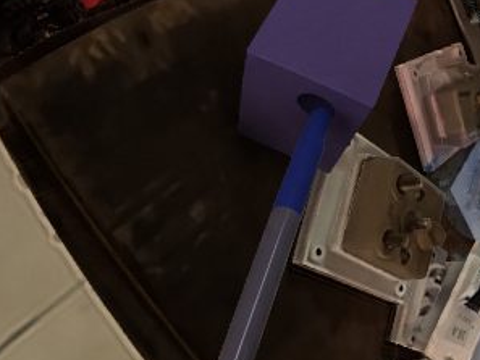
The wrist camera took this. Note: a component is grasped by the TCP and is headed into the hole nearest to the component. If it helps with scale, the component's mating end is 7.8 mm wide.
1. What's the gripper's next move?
Swing the component's back end 4 deg left and 12 deg to the far side, pivoting on its leading end. Move the component 2.7 mm left and 3.5 mm to the far side. Then push it straight in.
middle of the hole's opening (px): (316,106)
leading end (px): (322,113)
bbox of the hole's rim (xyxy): [297, 93, 335, 118]
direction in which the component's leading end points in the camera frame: [0.28, -0.87, 0.40]
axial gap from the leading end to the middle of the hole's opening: 3.2 mm
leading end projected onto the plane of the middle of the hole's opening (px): (326,104)
